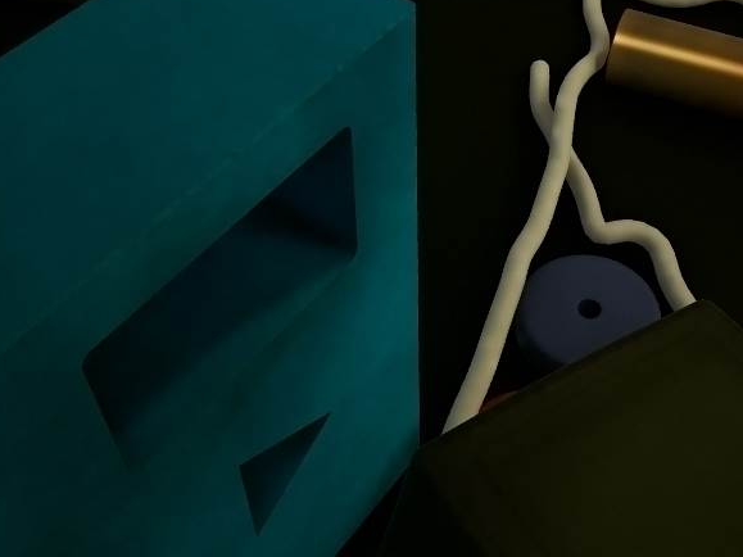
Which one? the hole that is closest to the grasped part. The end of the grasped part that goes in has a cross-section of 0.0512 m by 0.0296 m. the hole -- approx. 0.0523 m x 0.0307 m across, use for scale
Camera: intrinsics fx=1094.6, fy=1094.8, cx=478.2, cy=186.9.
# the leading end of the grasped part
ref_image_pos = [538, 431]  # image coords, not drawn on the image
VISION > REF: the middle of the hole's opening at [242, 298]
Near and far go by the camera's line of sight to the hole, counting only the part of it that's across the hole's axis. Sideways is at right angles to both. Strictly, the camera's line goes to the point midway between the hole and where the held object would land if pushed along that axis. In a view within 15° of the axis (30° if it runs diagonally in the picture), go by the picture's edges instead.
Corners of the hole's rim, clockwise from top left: [79, 360], [350, 122], [359, 253], [129, 482]
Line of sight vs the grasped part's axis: 70.4°
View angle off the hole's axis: 61.0°
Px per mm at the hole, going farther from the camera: 3.4
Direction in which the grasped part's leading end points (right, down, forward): [-0.61, -0.60, 0.51]
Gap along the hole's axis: 48.7 mm
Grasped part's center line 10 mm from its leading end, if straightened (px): [607, 473]
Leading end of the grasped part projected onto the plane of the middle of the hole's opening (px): [250, 256]

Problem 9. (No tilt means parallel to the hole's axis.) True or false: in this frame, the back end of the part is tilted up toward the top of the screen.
False

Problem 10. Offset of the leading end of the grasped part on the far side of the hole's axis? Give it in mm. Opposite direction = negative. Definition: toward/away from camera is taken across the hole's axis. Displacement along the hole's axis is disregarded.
-4.6

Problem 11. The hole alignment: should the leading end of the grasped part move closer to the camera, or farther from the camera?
Farther

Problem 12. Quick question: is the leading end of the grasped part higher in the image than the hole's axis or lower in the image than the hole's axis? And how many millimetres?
5.7 mm higher

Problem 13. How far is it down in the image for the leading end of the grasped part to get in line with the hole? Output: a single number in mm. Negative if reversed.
5.7

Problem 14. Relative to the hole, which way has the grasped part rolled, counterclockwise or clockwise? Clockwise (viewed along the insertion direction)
Clockwise

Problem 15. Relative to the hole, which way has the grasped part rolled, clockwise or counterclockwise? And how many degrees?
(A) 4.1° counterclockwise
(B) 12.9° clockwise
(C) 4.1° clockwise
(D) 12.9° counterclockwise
B

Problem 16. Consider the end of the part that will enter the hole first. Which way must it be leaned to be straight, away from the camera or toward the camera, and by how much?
Toward the camera, 7.6°

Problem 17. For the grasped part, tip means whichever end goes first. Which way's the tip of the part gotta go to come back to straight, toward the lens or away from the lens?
Toward
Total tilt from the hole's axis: 18.0°
